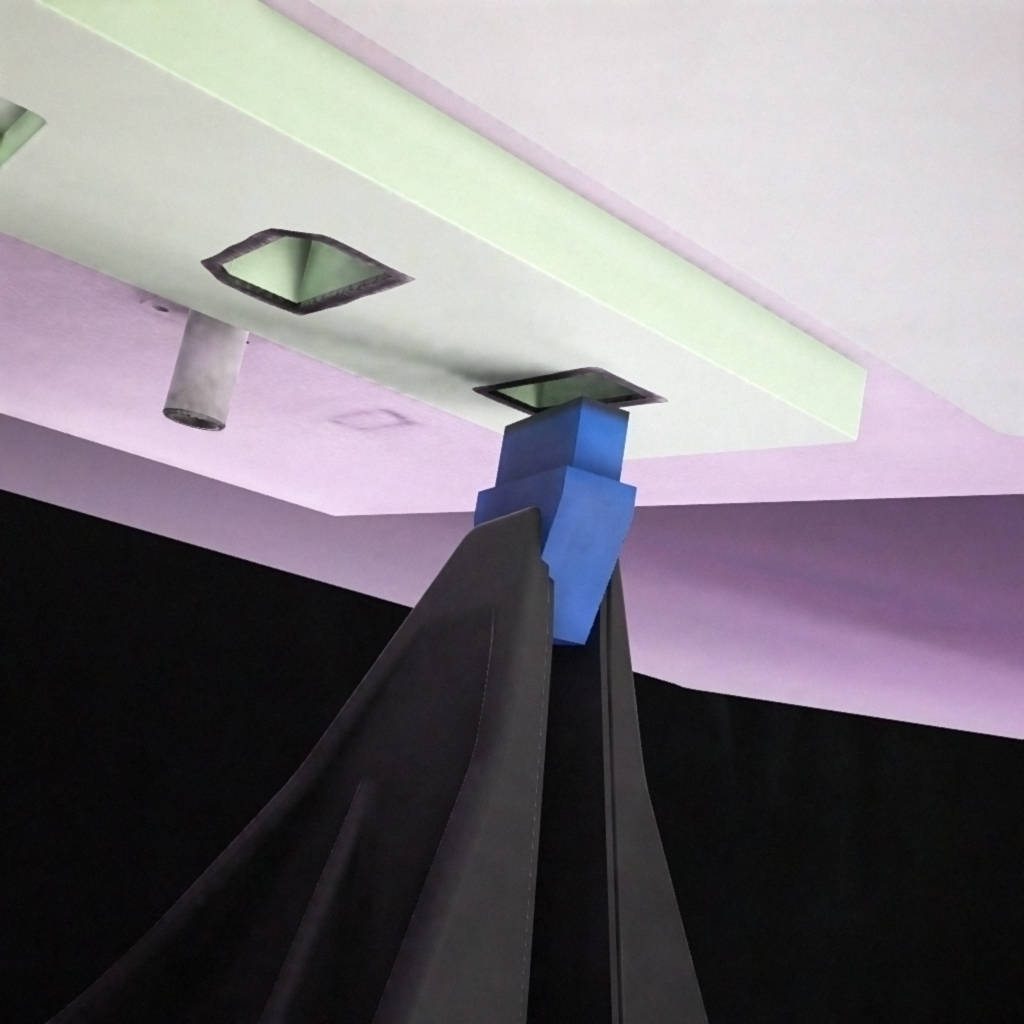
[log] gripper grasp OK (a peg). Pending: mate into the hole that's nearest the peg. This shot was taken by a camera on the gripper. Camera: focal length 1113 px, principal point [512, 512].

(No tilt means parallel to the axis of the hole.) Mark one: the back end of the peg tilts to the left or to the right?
right
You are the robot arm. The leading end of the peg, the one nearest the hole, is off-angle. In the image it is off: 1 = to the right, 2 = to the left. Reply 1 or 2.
2
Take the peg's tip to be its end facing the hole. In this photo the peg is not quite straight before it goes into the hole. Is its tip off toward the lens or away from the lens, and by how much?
Away from the lens, 2°
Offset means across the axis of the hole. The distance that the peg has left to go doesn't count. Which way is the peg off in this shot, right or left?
It's off to the right.
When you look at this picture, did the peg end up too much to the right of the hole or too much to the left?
right
